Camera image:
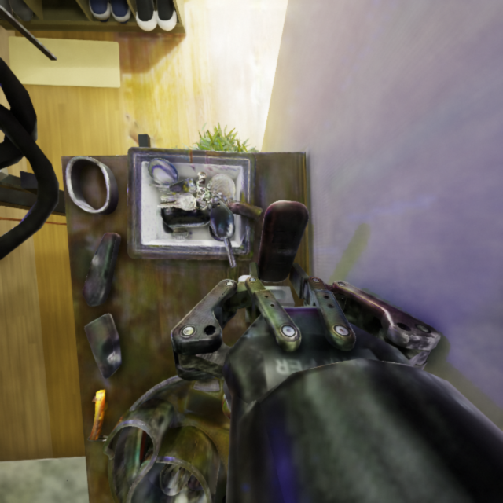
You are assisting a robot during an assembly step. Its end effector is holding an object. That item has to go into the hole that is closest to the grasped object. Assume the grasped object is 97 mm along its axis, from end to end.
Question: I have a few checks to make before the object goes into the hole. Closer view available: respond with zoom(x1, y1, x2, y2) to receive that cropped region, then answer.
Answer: zoom(190, 150, 350, 310)
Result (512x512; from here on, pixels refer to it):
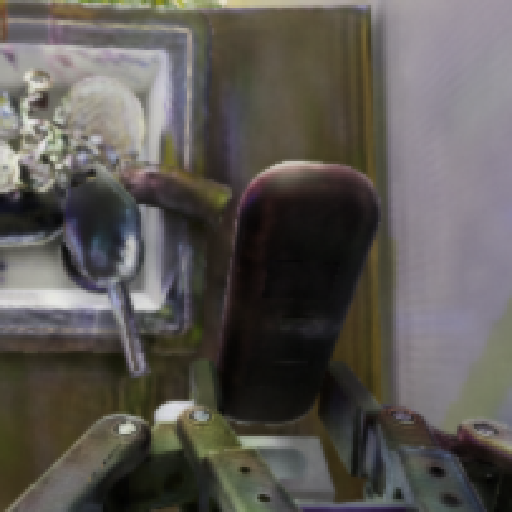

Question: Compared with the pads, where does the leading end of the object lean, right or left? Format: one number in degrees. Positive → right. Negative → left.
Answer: -1

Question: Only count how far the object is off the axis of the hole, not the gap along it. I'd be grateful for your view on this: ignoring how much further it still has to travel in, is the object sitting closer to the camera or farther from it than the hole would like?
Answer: farther

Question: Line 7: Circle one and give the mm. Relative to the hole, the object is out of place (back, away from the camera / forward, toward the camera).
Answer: Back, away from the camera, 3 mm

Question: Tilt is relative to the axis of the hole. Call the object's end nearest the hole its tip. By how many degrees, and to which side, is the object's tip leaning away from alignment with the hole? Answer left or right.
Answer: 2 degrees, left

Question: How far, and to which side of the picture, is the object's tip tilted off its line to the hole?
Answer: 2° to the left

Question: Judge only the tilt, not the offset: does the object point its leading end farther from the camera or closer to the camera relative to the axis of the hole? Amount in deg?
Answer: Farther, 8 deg

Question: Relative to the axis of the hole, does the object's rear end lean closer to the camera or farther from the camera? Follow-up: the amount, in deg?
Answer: Closer, 8 deg

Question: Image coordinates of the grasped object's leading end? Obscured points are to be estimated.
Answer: x=259, y=415

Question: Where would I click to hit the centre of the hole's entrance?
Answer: x=258, y=462

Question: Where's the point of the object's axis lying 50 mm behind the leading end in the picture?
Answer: x=284, y=314

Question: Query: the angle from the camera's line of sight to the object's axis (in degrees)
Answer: 38 deg

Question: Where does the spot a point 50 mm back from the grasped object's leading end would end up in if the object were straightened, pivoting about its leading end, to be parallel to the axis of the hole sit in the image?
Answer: x=280, y=301

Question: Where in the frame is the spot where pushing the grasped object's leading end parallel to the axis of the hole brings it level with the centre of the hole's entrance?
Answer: x=253, y=454

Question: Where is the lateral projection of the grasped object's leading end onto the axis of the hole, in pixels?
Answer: x=266, y=423
